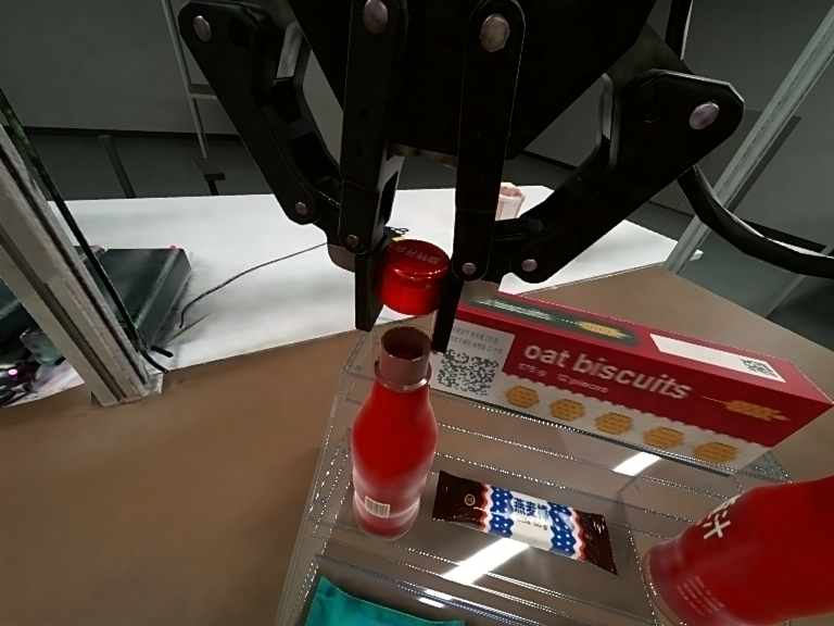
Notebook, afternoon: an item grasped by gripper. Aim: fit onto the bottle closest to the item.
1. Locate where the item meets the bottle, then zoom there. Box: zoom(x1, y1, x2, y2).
zoom(330, 220, 490, 380)
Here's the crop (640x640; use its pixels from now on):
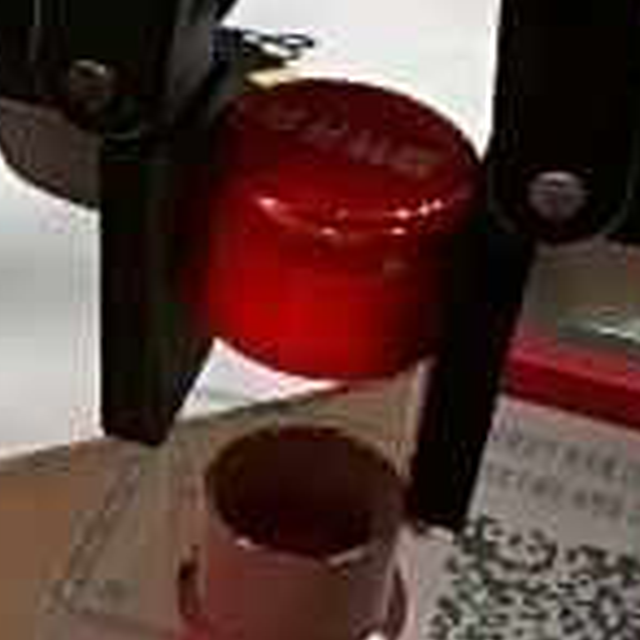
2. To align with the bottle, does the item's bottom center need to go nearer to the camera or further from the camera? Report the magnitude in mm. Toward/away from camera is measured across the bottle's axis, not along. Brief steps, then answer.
Bottom at (324, 295), bottle at (305, 487)
Gap along the axis ≈ 24.7 mm
Pushed straight on, it lands at (303, 469)
Its miss has a component of 17.8 px further from the camera
Scale that way ≈ 5.72 px/mm
Offset = 17.8 / 5.72 = 3.1 mm
So: nearer, 3.1 mm
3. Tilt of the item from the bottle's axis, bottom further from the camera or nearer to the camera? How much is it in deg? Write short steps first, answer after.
If it were straight, the item would be seen about 57° from end-on
It's seen about 52° from end-on
Its tail end leans 57 - 52 = 5° nearer to the camera, so its bottom points further from the camera
So: further, 5°
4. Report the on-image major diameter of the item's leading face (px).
267 px
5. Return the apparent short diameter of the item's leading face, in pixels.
165 px
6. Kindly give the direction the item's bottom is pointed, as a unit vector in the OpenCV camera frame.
[-0.13, 0.74, 0.66]
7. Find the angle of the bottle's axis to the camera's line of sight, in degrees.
48°
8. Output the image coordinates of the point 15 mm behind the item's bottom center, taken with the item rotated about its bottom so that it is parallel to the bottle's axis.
(339, 169)
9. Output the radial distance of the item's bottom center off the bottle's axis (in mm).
3.2 mm
